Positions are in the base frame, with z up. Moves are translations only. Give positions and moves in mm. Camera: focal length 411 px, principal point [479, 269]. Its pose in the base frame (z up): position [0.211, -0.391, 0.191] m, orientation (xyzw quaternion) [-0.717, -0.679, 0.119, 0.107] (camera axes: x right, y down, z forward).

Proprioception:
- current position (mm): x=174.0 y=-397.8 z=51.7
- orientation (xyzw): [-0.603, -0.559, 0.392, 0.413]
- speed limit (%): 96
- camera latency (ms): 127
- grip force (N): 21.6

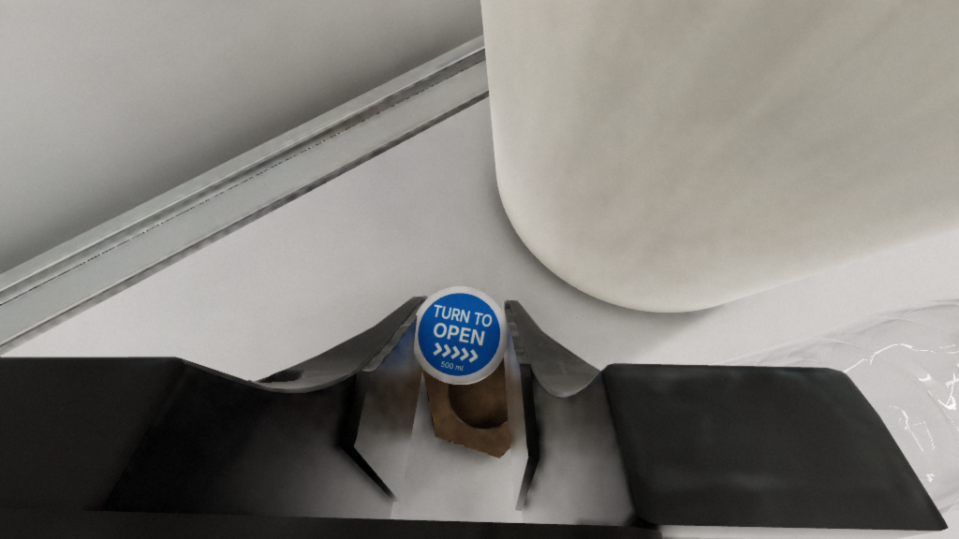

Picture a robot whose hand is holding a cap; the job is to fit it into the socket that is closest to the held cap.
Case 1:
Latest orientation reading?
[-0.603, -0.559, 0.392, 0.413]

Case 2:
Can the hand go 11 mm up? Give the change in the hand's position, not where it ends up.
x=0.0 y=0.0 z=11.0

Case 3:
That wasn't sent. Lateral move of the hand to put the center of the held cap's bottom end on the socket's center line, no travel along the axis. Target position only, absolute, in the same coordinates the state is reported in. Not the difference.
x=189.5 y=-392.0 z=51.7
